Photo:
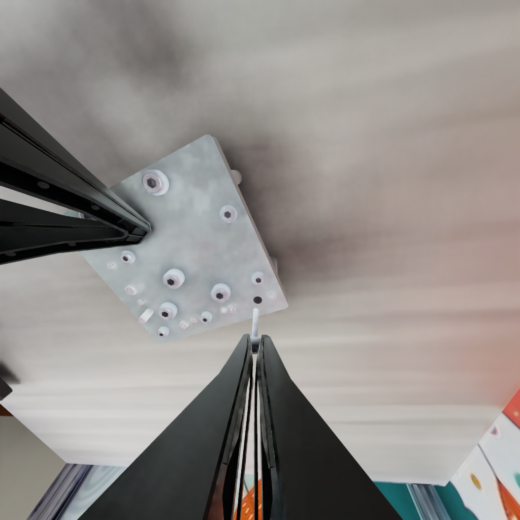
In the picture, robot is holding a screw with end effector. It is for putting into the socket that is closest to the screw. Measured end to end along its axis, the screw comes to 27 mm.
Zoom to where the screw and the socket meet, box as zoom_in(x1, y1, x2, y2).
zoom_in(200, 290, 300, 390)
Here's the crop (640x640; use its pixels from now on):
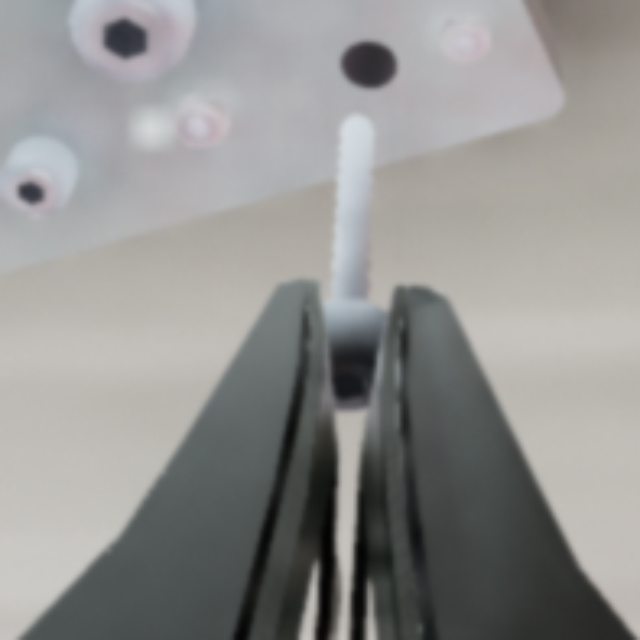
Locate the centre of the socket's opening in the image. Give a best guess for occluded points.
(369, 65)
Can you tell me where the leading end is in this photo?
(357, 125)
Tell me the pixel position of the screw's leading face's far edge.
(356, 138)
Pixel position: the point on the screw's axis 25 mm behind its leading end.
(347, 358)
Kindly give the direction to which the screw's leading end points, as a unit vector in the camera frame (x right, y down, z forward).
[0.01, -0.50, 0.87]
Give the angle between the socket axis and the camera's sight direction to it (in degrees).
37.2 degrees
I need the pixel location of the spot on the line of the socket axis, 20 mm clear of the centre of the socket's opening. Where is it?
(352, 195)
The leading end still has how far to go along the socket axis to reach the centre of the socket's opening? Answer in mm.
15 mm
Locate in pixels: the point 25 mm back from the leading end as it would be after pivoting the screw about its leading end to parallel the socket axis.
(330, 338)
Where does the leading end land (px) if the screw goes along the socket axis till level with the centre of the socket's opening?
(369, 32)
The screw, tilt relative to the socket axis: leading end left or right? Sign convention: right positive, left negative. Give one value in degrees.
-3.4
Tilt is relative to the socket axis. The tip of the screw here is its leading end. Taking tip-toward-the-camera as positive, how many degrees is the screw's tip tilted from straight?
4.6 degrees
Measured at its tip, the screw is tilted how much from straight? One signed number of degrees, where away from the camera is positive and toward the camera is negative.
-4.6°
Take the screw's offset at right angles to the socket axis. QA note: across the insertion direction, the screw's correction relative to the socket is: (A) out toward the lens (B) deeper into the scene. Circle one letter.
B
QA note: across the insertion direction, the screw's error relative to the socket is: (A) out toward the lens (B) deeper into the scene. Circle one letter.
A
